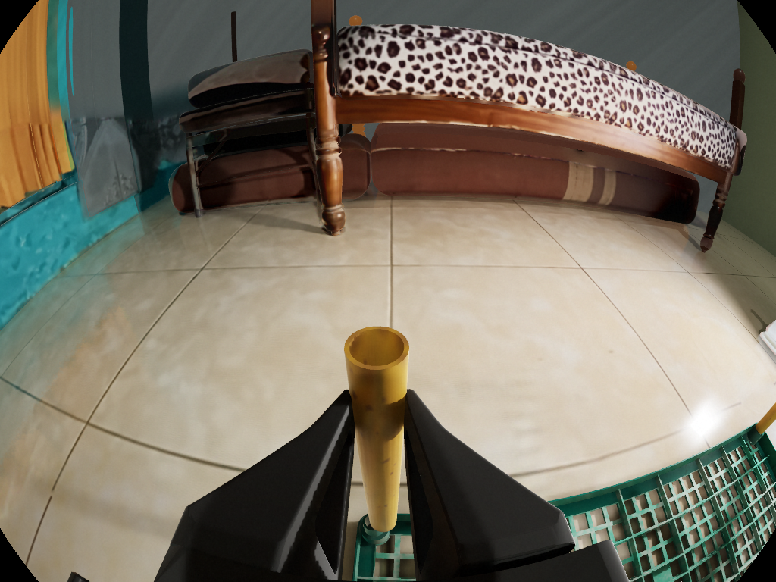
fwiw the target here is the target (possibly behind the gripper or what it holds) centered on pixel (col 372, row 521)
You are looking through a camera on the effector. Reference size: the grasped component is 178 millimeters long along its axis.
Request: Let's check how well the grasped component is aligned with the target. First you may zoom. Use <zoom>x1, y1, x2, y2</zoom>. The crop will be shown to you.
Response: <zoom>340, 470, 440, 570</zoom>
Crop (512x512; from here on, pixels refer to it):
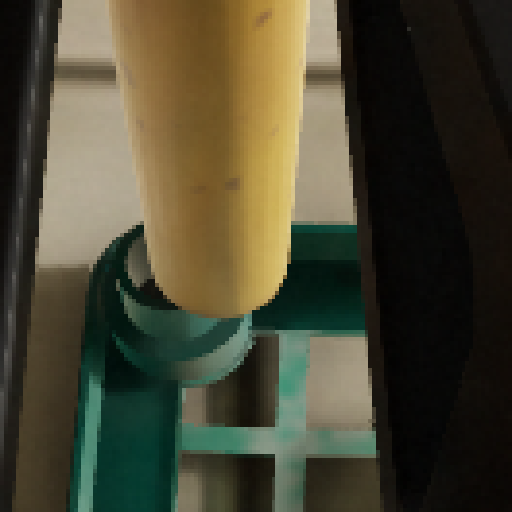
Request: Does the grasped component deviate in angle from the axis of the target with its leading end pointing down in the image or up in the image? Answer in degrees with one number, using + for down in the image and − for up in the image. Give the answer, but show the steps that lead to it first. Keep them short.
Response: Leading end at (219, 258)
50 mm back along its center line: (214, 148)
If it were straight, that would be at (208, 159)
The difference has a component of 11.6 px up in the image
At about 7.5 px/mm, that's 11.6 / 7.5 = 1.5 mm
Its back end leans asin(1.5 / 50) = 2° that way, so its leading end points down in the image
Answer: 2
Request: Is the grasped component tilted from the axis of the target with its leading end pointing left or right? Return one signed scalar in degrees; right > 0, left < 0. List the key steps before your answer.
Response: Leading end at (219, 258)
50 mm back along its center line: (214, 148)
If it were straight, that would be at (208, 159)
The difference has a component of 5.7 px right
At about 8.51 px/mm, that's 5.7 / 8.51 = 0.7 mm
Its back end leans asin(0.7 / 50) = 1° that way, so its leading end points left
Answer: -1
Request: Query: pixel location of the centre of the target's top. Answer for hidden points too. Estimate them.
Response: (167, 263)
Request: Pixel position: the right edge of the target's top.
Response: (222, 263)
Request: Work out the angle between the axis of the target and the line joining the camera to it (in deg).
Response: 15°
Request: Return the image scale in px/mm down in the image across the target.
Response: 6.1
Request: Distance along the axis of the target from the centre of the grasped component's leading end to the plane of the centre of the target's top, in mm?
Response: Hard to tell from nearly end-on: roughly 0 to 6 mm. A side view would settle it.
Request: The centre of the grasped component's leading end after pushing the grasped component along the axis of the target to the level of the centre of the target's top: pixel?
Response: (219, 262)
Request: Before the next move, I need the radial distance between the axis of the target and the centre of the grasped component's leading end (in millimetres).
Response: 7.5 mm
